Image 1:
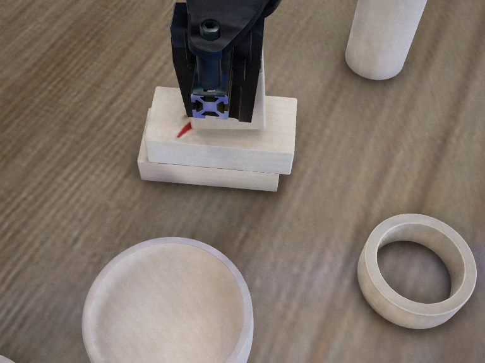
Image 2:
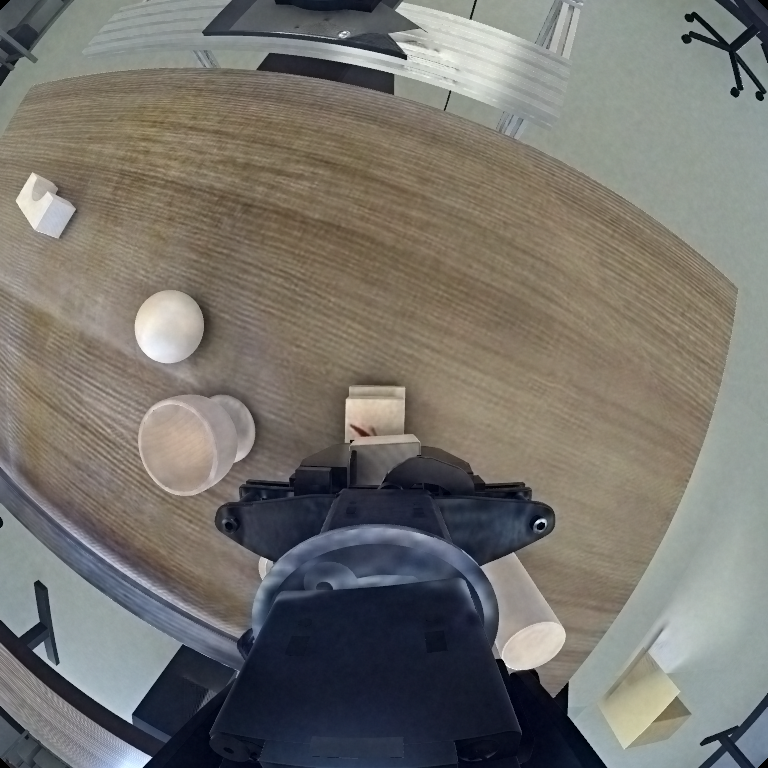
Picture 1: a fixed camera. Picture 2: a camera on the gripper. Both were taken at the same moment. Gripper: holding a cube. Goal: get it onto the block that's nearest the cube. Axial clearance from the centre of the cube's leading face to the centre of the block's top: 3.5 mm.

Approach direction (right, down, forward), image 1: [-0.03, 0.54, 0.84]

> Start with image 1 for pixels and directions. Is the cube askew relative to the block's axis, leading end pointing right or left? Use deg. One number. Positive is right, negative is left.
4.9

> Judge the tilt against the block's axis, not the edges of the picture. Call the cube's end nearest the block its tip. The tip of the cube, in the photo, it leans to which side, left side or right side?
right

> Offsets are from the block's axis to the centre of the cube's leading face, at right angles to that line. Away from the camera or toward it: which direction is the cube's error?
Away from the camera.

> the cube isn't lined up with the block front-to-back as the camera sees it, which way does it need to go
forward, toward the camera
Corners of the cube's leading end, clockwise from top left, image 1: (195, 76), (266, 76), (265, 130), (189, 130)
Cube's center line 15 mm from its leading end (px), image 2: (384, 471)
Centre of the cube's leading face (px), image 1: (229, 102)
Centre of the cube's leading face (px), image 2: (384, 465)

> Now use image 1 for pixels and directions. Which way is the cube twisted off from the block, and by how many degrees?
Counterclockwise, 2.9°

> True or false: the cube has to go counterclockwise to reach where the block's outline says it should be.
False.
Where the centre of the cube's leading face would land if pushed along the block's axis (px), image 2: (384, 463)
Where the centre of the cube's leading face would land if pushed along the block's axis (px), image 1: (229, 108)
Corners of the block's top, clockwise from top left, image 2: (345, 397), (405, 399), (400, 515), (343, 513)
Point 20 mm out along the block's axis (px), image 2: (371, 470)
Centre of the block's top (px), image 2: (373, 459)
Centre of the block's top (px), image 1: (222, 118)

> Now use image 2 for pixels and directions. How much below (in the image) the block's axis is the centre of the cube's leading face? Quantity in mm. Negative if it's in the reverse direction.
2.3

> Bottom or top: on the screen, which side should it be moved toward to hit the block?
top
